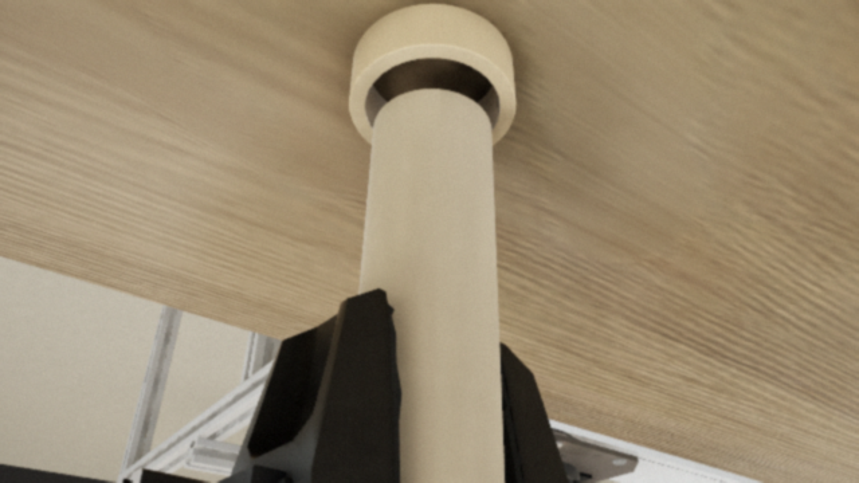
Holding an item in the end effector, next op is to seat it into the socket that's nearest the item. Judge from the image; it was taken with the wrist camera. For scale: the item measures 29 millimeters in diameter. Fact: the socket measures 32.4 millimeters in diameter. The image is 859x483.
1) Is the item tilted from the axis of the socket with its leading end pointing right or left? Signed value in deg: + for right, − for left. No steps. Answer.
1

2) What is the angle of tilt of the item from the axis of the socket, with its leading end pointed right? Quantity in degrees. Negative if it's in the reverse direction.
1

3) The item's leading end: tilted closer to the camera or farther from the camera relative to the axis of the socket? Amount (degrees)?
0°

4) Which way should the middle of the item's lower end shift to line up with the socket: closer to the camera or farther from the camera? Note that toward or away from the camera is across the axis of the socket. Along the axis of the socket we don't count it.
closer

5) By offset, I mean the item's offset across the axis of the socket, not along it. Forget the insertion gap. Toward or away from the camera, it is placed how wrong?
Too far away from the camera

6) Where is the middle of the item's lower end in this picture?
(432, 131)

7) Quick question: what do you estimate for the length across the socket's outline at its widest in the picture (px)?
133

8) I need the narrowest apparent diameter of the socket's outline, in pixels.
96

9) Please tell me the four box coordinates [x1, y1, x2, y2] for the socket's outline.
[366, 58, 498, 154]

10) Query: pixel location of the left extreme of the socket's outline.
(365, 110)

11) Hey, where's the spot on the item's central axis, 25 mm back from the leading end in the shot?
(430, 213)

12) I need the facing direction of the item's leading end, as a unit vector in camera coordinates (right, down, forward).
[0.02, -0.83, 0.56]

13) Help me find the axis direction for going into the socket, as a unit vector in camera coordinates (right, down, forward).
[0.01, -0.83, 0.56]

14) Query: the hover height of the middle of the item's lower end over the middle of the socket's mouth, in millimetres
3.3

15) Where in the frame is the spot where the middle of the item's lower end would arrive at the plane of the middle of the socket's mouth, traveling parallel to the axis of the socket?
(432, 121)
